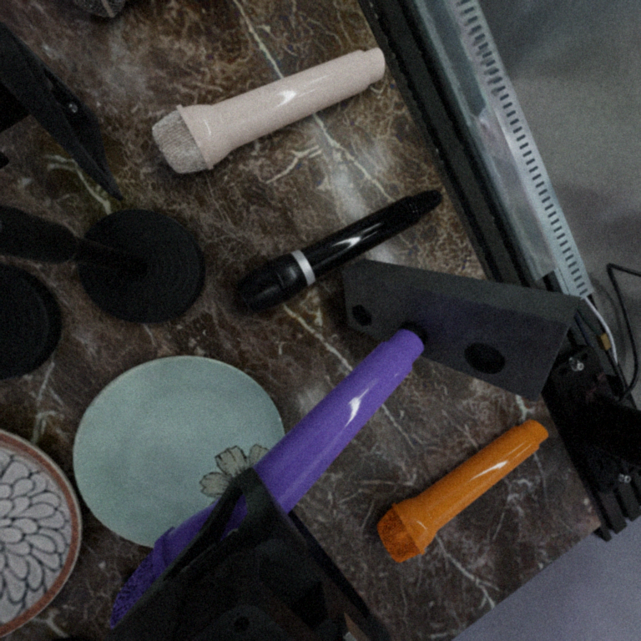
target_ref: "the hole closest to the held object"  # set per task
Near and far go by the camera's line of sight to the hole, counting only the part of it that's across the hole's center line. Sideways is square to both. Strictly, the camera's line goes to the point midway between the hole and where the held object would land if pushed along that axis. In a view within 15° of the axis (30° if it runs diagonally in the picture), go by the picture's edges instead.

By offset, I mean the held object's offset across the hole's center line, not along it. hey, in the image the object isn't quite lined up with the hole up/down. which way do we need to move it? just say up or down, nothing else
up
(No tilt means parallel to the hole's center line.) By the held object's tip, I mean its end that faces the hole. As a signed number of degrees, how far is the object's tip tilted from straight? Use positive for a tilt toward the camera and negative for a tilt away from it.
+12°
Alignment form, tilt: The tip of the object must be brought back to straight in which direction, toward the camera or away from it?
The tip must be brought back 12° away from the camera.
